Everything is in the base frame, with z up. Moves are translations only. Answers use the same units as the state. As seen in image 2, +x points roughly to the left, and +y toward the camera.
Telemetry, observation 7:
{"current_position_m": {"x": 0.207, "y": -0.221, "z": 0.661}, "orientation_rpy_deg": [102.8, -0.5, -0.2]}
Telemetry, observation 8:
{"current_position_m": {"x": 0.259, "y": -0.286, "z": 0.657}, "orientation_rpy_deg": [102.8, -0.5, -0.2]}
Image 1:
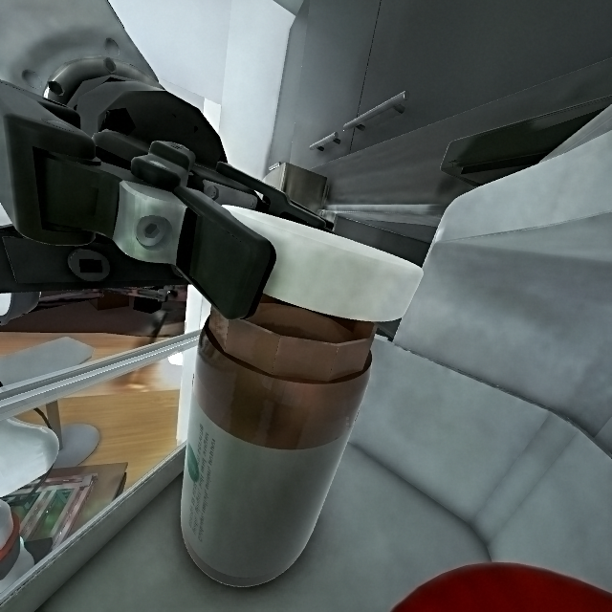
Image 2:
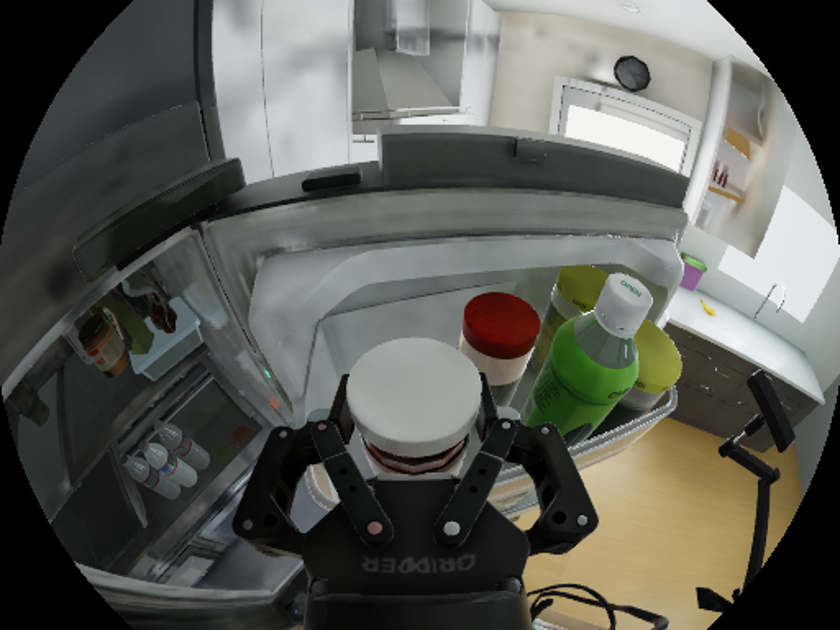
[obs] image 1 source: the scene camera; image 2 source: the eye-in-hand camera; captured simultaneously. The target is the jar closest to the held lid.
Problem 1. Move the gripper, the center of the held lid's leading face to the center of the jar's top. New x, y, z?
{"x": 0.259, "y": -0.283, "z": 0.644}
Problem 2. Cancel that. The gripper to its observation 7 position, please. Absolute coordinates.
{"x": 0.207, "y": -0.221, "z": 0.661}
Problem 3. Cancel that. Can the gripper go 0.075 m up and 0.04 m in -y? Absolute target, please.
{"x": 0.259, "y": -0.326, "z": 0.732}
